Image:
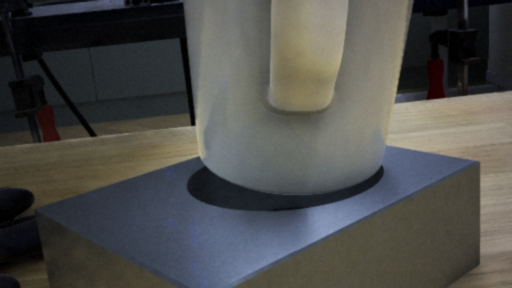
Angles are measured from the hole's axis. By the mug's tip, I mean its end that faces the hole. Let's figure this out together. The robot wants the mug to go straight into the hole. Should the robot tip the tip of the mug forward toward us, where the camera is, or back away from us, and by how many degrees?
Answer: Forward toward us, 10 degrees.

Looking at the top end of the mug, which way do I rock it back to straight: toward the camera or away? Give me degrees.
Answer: Away from the camera, 10°

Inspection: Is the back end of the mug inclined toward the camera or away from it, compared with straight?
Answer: The back end is inclined 10° toward the camera.

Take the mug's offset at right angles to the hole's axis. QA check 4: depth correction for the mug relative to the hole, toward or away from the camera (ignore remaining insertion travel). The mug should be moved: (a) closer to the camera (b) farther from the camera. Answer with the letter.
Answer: a

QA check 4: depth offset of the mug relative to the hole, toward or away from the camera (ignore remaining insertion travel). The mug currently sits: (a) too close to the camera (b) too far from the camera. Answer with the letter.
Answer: b

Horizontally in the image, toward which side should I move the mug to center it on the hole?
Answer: The left.

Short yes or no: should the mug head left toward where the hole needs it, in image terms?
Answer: Yes

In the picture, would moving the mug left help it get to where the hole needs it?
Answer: Yes

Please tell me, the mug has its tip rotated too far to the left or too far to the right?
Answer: Too far to the left.

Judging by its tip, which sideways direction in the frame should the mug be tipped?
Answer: Right

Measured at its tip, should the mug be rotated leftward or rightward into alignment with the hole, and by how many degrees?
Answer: Rightward, 6°
